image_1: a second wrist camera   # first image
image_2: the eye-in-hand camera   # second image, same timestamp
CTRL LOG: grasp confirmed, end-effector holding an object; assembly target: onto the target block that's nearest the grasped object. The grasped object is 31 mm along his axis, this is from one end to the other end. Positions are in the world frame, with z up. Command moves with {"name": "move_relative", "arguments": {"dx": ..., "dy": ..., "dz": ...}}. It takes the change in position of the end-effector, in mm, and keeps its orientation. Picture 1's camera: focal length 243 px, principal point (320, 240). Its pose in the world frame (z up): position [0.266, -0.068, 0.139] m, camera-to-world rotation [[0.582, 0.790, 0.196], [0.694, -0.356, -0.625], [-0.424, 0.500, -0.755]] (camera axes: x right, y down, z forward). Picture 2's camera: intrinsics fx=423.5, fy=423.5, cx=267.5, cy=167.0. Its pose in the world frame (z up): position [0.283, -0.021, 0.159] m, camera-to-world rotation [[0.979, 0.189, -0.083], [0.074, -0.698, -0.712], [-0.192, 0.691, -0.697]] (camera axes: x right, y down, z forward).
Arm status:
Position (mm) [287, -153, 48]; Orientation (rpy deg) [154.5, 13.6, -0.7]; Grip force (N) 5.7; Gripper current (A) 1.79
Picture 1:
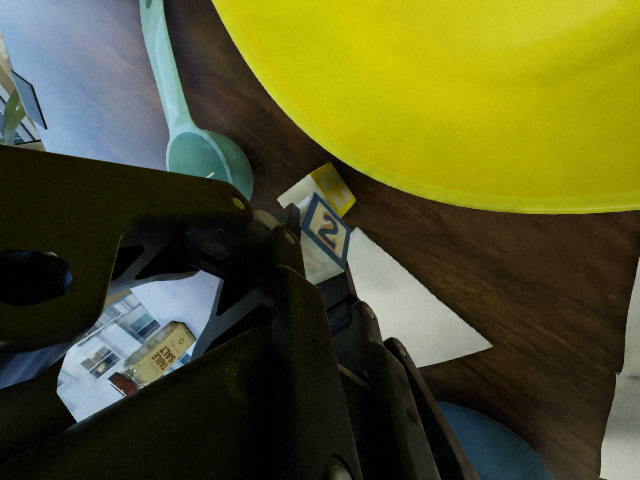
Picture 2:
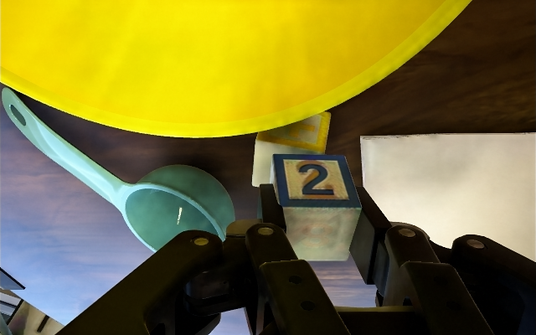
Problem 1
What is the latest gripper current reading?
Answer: 1.79 A
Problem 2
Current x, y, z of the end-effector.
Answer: [287, -153, 48]
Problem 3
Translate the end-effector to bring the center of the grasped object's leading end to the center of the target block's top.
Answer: {"name": "move_relative", "arguments": {"dx": -9, "dy": -2, "dz": -6}}
